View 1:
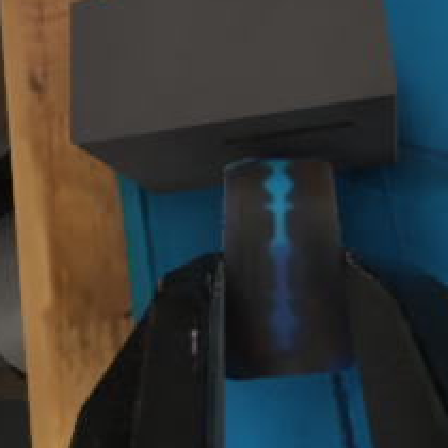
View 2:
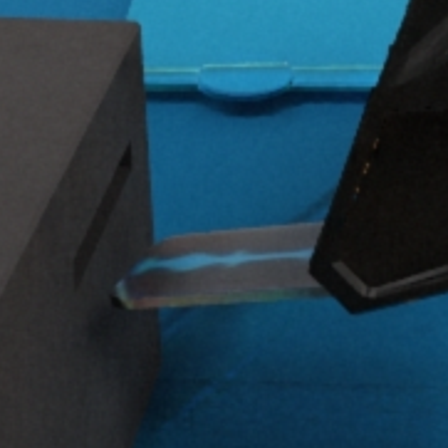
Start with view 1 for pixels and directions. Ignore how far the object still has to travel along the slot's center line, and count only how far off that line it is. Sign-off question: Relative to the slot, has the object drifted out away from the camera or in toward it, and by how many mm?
Out away from the camera, 5.0 mm
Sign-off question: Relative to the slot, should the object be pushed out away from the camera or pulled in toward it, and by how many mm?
In toward the camera, 5.0 mm
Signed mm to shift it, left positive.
-2.2 mm
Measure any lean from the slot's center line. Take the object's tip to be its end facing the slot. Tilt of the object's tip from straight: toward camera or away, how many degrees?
Away, 9.2°
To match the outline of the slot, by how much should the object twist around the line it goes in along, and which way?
Anticlockwise, 13.5°.
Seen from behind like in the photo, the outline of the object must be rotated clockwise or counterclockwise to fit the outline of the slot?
counterclockwise
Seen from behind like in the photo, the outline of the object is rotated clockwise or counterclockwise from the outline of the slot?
clockwise
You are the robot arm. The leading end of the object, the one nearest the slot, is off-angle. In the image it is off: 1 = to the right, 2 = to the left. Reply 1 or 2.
1
